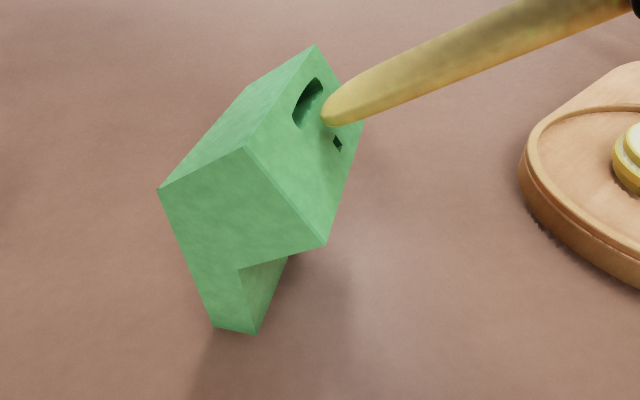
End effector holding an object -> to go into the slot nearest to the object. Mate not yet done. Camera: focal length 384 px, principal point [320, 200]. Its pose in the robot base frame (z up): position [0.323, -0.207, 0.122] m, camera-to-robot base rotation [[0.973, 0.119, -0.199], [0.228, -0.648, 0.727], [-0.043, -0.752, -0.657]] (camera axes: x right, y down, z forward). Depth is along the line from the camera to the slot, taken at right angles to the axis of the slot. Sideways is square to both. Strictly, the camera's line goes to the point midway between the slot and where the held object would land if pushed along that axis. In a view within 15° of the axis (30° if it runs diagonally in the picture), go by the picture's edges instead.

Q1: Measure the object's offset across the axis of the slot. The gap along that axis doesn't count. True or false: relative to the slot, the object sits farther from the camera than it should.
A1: True
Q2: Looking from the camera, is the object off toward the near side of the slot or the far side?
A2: Far side
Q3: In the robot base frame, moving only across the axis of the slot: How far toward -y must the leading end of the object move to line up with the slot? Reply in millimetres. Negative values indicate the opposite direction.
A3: 1.6
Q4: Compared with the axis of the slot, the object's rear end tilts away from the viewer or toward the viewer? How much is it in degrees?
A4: toward, 11°
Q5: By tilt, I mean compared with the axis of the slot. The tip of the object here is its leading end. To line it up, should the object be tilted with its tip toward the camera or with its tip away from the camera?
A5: Tilt it 11° with its tip toward the camera.
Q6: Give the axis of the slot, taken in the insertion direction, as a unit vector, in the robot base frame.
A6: [-0.85, 0.02, -0.52]
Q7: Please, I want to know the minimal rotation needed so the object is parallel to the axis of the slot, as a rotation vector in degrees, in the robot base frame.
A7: [-6, 1, 9]
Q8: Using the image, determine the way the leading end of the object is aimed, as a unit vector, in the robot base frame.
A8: [-0.82, 0.21, -0.53]
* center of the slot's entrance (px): [308, 100]
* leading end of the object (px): [326, 107]
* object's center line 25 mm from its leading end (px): [403, 74]
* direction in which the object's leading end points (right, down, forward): [-0.73, 0.17, 0.66]
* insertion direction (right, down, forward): [-0.80, 0.28, 0.53]
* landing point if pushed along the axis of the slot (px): [319, 111]
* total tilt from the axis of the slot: 11°
